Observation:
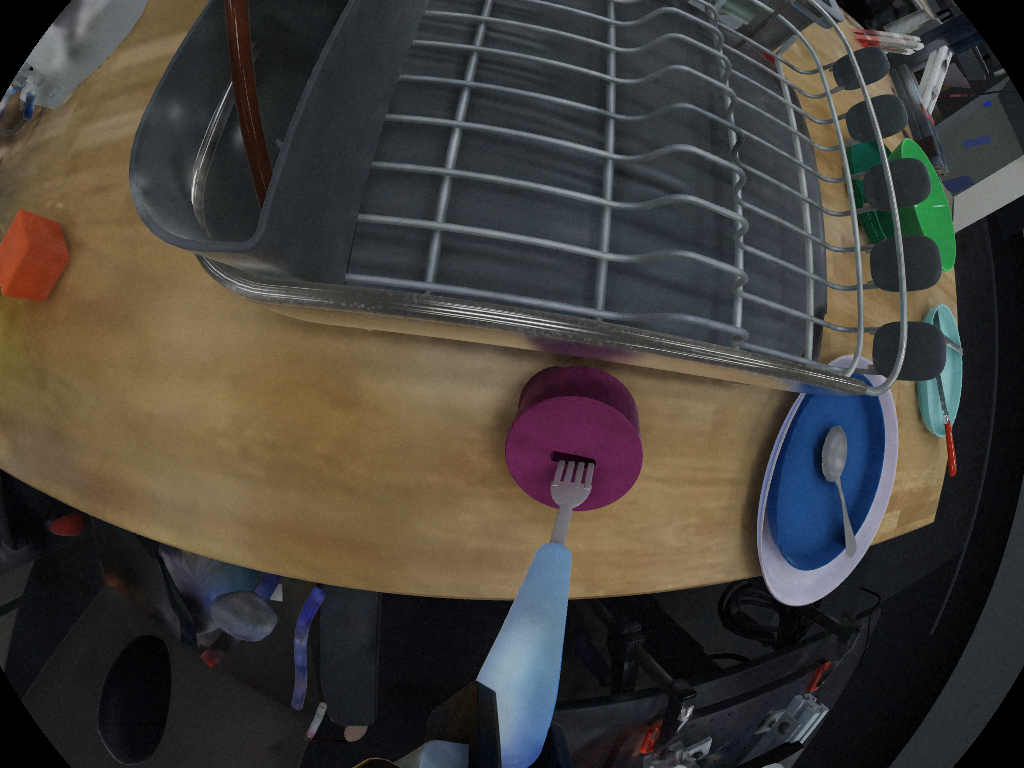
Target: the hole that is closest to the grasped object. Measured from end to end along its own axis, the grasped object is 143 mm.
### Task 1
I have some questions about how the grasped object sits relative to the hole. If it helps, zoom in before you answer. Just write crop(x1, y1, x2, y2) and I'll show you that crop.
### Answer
crop(530, 410, 680, 560)
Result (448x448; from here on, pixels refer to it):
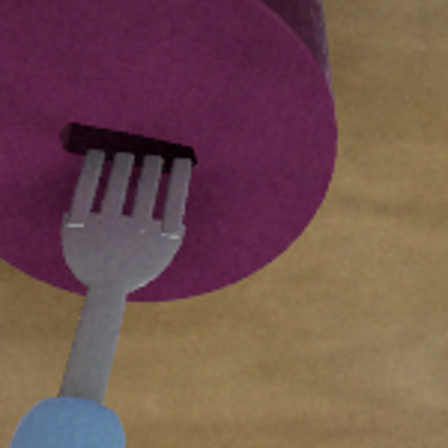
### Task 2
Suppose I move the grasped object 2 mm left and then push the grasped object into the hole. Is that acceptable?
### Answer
Not yet. Swing the grasped object's tail end 2° right and 3° towards the camera, pivoting on its leading end. Then make that move, and slide it straight in.
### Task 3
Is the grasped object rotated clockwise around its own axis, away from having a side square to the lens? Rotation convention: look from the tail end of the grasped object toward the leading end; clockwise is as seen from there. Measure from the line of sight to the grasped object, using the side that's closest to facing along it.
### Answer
no
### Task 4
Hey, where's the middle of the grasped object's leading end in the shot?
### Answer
(139, 156)
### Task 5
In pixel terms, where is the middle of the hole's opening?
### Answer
(128, 148)
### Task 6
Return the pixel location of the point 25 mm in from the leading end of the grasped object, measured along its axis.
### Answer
(117, 257)
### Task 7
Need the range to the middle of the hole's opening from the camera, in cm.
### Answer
20.0 cm
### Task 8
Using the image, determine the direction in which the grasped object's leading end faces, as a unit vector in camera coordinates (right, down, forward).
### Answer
[0.26, -0.44, 0.86]
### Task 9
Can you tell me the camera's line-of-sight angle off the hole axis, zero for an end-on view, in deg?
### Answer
35
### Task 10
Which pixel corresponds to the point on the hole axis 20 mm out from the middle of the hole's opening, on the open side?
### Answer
(115, 223)
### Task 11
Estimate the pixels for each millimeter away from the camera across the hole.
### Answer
5.0
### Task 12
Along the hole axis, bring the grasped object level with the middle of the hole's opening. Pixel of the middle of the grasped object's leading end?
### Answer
(139, 153)
